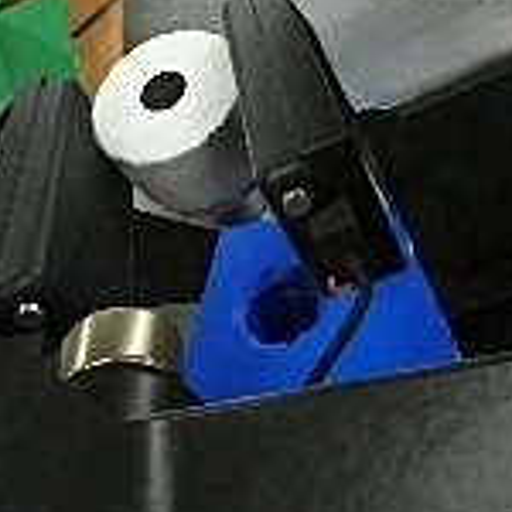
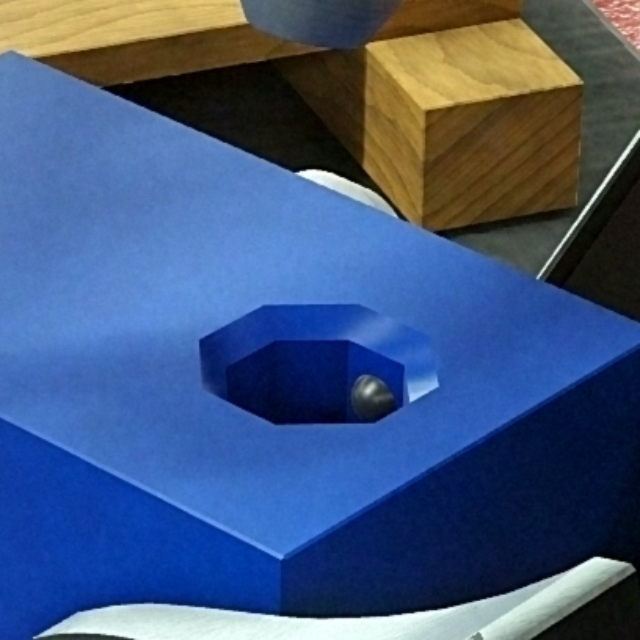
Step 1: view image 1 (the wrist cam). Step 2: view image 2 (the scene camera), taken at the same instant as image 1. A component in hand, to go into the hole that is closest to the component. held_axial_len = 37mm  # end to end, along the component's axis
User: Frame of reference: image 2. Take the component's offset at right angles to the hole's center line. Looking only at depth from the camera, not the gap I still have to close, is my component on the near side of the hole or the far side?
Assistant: It's on the far side.
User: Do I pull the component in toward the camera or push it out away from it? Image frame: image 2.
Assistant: Pull it in toward the camera, 2 mm.
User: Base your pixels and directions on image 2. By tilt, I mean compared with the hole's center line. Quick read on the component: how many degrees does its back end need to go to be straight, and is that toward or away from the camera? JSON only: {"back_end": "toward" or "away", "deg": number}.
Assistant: {"back_end": "toward", "deg": 13.9}
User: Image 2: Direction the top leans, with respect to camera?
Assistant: Away from the camera.
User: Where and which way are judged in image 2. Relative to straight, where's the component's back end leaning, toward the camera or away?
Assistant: It's leaning away from the camera.
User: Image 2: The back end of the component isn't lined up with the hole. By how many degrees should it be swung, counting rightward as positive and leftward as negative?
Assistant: -10.4°
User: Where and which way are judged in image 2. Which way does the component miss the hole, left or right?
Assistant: left
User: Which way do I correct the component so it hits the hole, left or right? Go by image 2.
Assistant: right
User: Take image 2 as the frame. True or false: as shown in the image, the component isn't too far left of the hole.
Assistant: False
